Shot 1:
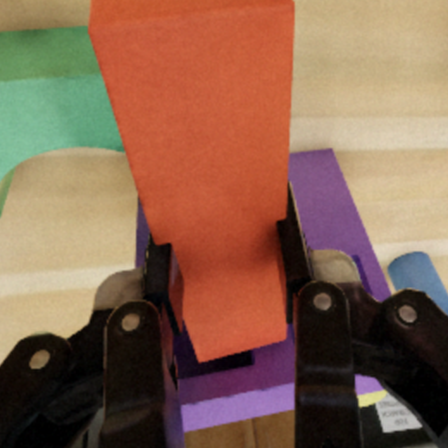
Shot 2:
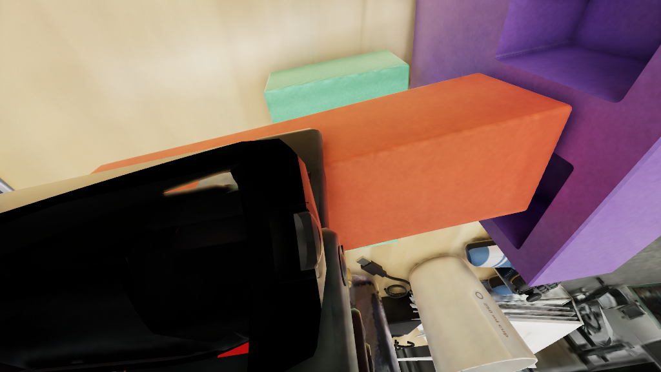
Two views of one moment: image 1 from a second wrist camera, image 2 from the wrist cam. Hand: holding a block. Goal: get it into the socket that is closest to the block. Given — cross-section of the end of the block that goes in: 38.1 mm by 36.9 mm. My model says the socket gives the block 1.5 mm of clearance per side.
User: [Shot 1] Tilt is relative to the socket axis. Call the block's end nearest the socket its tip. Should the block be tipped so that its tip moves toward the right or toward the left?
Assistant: Its tip should move toward the left.

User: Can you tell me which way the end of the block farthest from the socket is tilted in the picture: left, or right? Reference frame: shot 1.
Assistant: Left

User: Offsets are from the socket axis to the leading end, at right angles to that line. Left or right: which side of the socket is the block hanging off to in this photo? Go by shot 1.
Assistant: right

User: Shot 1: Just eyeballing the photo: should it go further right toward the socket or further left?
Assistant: It should go further left.

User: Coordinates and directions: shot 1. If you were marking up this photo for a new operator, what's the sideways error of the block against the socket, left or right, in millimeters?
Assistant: Right, 14.7 mm

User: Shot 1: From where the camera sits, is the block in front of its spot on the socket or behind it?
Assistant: behind

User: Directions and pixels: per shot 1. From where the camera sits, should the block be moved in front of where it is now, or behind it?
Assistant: in front

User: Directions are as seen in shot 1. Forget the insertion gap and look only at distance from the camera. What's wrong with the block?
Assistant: Too far from the camera.

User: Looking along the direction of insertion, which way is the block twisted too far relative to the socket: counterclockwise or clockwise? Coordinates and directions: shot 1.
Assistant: counterclockwise

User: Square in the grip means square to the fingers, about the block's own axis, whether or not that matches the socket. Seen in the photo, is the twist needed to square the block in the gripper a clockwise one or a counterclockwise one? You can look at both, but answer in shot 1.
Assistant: It's a clockwise twist.

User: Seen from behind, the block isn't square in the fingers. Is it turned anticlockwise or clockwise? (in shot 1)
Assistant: anticlockwise
